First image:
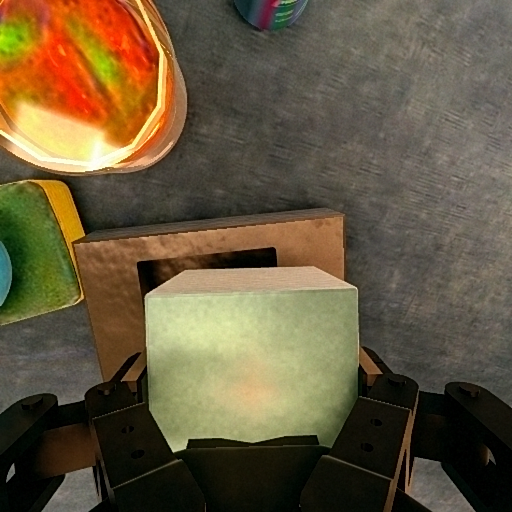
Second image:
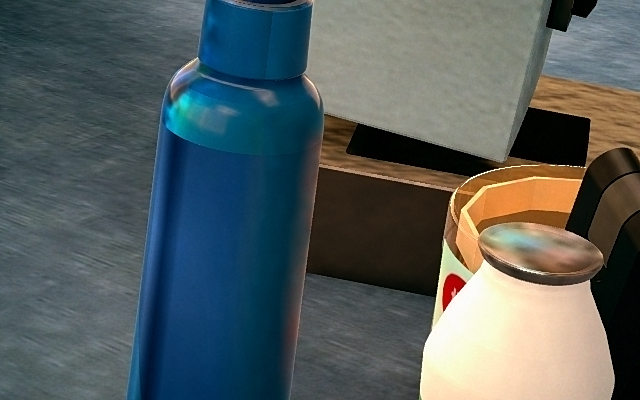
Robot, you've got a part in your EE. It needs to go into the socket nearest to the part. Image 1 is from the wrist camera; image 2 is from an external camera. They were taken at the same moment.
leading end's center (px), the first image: (250, 333)
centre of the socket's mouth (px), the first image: (214, 319)
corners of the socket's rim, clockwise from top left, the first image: (134, 261), (275, 246), (285, 370), (157, 387)
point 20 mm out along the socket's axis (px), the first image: (213, 336)
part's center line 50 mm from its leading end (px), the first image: (251, 369)
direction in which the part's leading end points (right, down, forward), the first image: [-0.02, -0.05, 1.00]
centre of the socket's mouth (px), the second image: (473, 135)
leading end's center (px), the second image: (425, 84)
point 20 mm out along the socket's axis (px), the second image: (483, 79)
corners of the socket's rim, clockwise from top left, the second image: (378, 79), (591, 118), (581, 197), (344, 153)
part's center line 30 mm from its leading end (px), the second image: (441, 7)
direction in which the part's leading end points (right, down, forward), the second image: [-0.15, 0.81, 0.56]
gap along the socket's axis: 12.8 mm
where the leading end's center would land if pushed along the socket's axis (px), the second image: (419, 119)
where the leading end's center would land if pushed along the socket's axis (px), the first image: (249, 323)

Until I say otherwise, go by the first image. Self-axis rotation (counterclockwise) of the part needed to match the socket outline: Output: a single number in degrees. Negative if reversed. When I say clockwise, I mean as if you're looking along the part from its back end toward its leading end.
4

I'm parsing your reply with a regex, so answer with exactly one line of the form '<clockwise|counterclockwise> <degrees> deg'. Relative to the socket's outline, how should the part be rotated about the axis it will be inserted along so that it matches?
counterclockwise 4 deg

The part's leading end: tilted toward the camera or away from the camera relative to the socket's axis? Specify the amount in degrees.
away, 11°

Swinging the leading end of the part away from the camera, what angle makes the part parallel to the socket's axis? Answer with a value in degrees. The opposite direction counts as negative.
-11

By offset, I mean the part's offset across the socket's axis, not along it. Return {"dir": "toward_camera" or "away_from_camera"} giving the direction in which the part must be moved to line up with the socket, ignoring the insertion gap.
{"dir": "toward_camera"}

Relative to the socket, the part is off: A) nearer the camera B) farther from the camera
B

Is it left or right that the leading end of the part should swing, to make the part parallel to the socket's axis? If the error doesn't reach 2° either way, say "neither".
left

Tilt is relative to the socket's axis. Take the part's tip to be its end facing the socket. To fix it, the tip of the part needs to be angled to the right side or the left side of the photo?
It needs to be angled to the left side.
